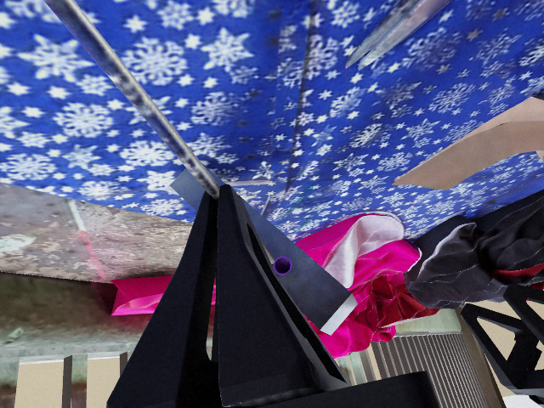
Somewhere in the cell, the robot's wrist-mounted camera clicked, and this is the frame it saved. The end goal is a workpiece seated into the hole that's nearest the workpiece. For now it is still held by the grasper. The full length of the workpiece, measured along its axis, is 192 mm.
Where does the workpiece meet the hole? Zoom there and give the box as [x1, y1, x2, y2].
[220, 230, 320, 330]
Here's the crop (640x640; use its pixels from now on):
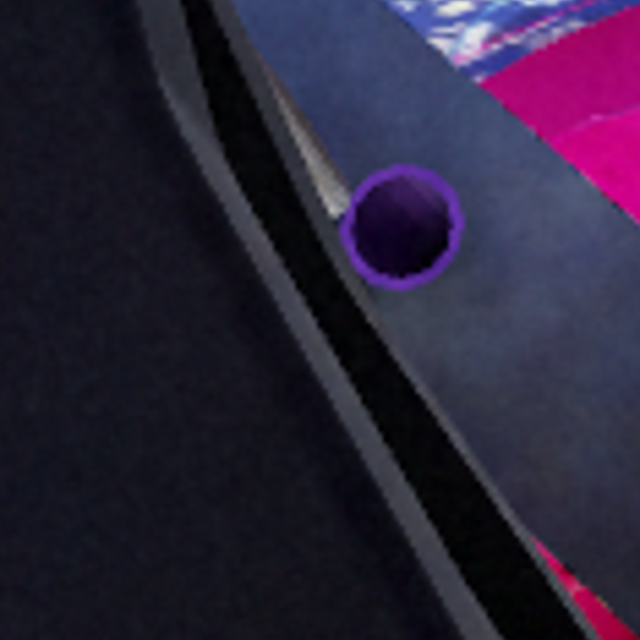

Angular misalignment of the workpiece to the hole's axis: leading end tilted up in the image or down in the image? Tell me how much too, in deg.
Hard to tell from this view: probably between 24° up and 44° down. A closer look or another angle would help.

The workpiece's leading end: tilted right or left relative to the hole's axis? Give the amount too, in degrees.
Can't tell exactly from this view: somewhere between 52° left and 16° right. A closer look or another angle would help.

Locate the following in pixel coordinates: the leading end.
(338, 202)

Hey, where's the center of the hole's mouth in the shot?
(401, 226)

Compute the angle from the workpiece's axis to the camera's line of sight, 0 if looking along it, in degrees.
29

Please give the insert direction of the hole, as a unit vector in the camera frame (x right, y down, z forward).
[0.27, 0.36, 0.90]

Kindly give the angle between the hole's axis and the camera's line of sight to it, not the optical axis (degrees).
19

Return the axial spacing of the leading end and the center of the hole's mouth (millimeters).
8

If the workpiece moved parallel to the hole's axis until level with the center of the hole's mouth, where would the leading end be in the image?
(366, 227)
